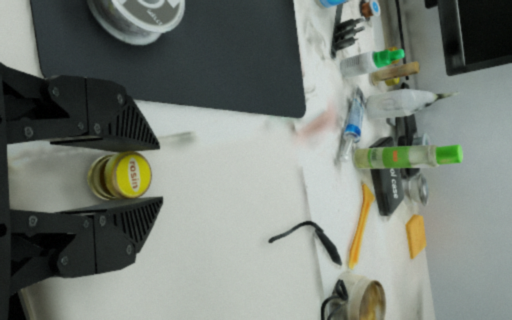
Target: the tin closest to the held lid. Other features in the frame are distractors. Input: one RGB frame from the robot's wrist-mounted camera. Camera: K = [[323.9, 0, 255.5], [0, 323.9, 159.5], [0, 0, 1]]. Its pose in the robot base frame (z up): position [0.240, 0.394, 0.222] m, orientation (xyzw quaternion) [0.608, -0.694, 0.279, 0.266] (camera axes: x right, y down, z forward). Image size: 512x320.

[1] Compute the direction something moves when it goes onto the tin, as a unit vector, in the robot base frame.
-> [0.00, 0.00, -1.00]
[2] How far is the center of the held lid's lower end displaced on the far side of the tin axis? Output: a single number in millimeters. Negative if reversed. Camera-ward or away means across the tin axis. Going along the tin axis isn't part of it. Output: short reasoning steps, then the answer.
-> Leading end at (125, 175), tin at (119, 176)
Gap along the axis ≈ 4.5 mm
Pushed straight on, it lands at (122, 175)
Its miss has a component of 3.5 px away from the camera
Scale that way ≈ 1.55 px/mm
Offset = 3.5 / 1.55 = 2.3 mm
Answer: 2.3
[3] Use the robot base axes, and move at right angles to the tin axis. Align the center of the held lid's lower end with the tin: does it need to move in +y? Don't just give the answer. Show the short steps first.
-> Move down in the image ≈ 0.6 mm, along [-1.00, 0.07, 0.00]
Move away from the camera ≈ -2.3 mm, along [-0.07, -1.00, 0.00]
y: 0.6 × 0.07 + -2.3 × -1.0 = 2.3 mm
Answer: Yes
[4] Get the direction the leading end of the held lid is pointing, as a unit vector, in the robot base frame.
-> [0.01, 0.23, -0.97]
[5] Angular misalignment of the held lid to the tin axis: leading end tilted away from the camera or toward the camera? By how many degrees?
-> 14° toward
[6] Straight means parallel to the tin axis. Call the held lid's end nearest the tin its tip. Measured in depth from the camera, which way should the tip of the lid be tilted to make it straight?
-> Away from the camera
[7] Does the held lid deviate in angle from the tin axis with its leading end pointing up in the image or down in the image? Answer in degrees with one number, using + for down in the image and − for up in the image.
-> 1
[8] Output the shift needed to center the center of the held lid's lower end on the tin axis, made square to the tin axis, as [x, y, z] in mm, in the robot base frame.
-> [-0.4, 2.3, 0.0]
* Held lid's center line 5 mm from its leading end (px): (130, 175)
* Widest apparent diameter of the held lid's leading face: 47 px
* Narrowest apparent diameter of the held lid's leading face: 40 px
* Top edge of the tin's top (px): (118, 155)
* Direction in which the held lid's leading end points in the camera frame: [-0.85, 0.08, 0.52]
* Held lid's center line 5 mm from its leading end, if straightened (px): (129, 175)
